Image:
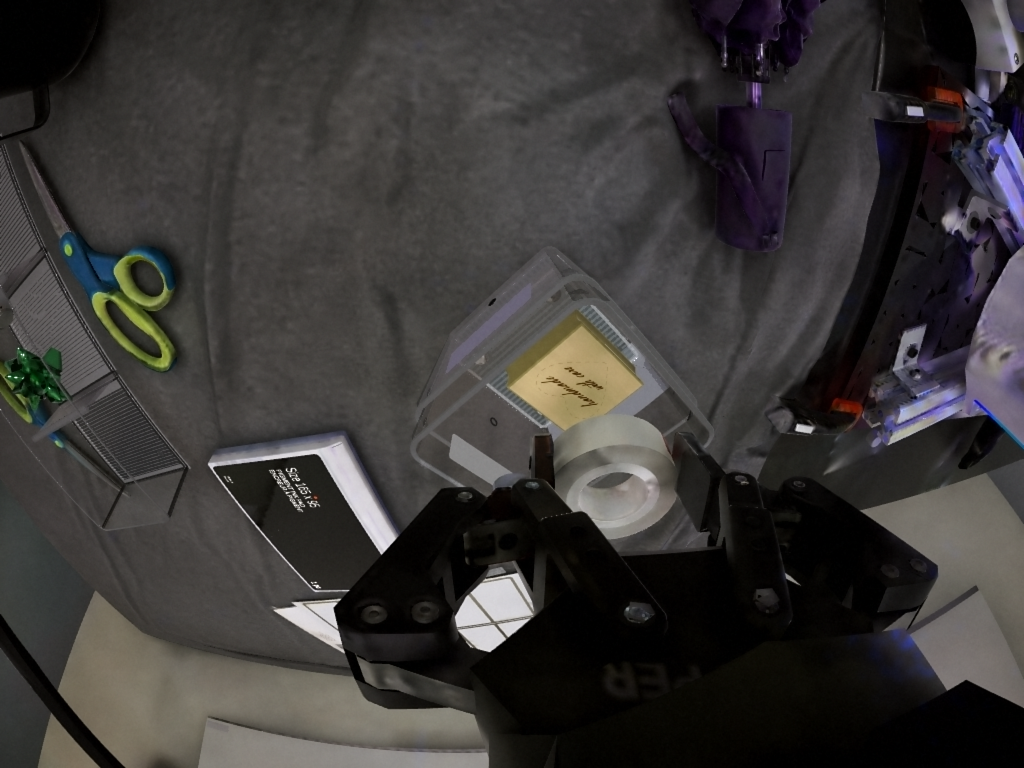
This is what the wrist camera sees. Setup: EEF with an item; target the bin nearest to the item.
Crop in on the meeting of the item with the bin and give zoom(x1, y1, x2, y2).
zoom(210, 138, 840, 768)
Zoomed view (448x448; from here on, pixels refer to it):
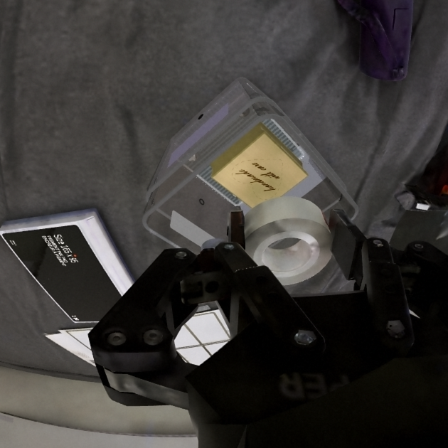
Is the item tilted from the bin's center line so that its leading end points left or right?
Right
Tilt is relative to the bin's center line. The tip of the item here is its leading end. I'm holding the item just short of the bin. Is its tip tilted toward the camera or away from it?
Away from the camera.
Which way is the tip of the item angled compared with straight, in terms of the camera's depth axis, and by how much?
Away from the camera, 5.0°
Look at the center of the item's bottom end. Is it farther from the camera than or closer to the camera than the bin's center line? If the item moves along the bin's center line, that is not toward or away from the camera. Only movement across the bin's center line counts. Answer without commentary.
Farther
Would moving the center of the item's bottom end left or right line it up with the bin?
Left
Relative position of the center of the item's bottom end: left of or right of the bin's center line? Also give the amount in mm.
12.0 mm right
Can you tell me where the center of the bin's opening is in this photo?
(257, 219)
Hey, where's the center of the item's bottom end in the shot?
(282, 232)
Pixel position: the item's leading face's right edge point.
(325, 221)
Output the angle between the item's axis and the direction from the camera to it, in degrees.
43.6
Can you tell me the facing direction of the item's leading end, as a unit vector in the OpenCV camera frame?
[0.02, -0.53, 0.85]
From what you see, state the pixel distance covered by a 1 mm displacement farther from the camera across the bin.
1.2
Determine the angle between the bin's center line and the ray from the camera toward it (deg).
45.1
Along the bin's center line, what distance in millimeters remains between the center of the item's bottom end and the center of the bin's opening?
5.7 mm
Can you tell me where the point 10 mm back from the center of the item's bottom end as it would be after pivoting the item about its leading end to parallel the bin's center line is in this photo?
(285, 245)
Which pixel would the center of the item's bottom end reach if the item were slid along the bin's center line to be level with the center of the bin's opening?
(280, 225)
